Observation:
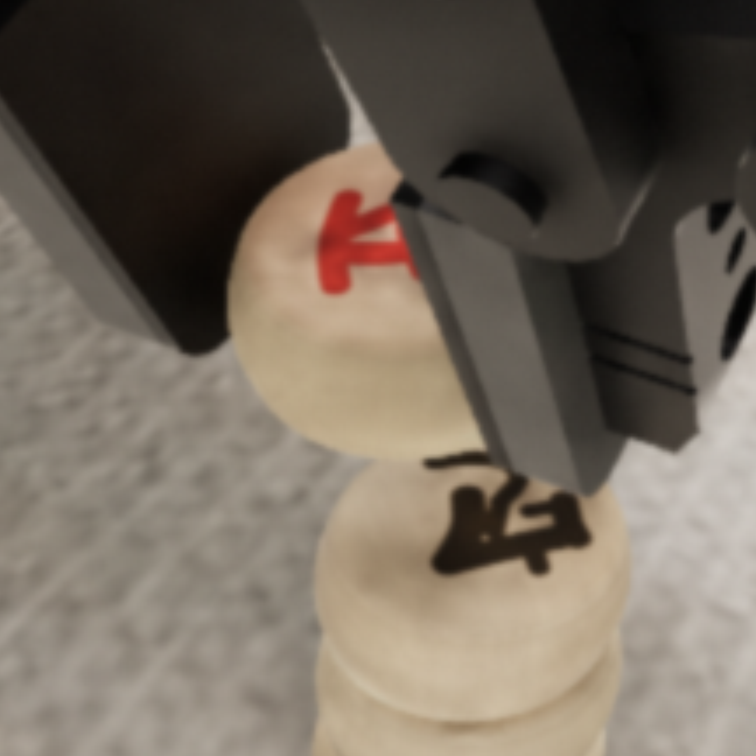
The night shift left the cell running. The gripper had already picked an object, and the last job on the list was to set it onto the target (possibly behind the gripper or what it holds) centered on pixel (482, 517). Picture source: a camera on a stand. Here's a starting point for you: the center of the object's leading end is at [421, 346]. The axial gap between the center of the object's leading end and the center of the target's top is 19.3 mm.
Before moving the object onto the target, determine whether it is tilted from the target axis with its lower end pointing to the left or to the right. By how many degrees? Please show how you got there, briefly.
Lower end at [421, 346]
10 mm back along its center line: [416, 245]
If it were straight, that would be at [431, 235]
The difference has a component of 12.9 px to the left
At about 14.72 px/mm, that's 12.9 / 14.72 = 0.9 mm
Its back end leans asin(0.9 / 10) = 5° that way, so its lower end points to the right
Final answer: Right, 5 deg

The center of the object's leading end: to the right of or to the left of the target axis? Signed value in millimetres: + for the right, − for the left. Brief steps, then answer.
Lower end at [421, 346], target at [482, 517]
Gap along the axis ≈ 19.3 mm
Pushed straight on, it lands at [403, 538]
Its miss has a component of 76.8 px to the left
Scale that way ≈ 12.89 px/mm
Offset = 76.8 / 12.89 = 6.0 mm
Final answer: -6.0

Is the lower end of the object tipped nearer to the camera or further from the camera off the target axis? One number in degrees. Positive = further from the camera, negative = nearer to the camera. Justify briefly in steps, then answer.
Lower end at [421, 346]
10 mm back along its center line: [416, 245]
If it were straight, that would be at [431, 235]
The difference has a component of 9.8 px nearer to the camera
At about 8.27 px/mm, that's 9.8 / 8.27 = 1.2 mm
Its back end leans asin(1.2 / 10) = 7° that way, so its lower end points further from the camera
Final answer: +7

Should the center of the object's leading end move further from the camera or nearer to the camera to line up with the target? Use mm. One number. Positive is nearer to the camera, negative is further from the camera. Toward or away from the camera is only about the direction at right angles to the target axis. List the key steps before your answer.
Lower end at [421, 346], target at [482, 517]
Gap along the axis ≈ 19.3 mm
Pushed straight on, it lands at [403, 538]
Its miss has a component of 22.9 px nearer to the camera
Scale that way ≈ 9.06 px/mm
Offset = 22.9 / 9.06 = 2.5 mm
Final answer: -2.5
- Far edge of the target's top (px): [490, 421]
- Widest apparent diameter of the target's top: 295 px
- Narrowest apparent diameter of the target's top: 206 px
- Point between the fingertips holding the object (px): [406, 250]
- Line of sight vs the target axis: 46 deg
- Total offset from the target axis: 6.5 mm
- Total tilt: 8 deg
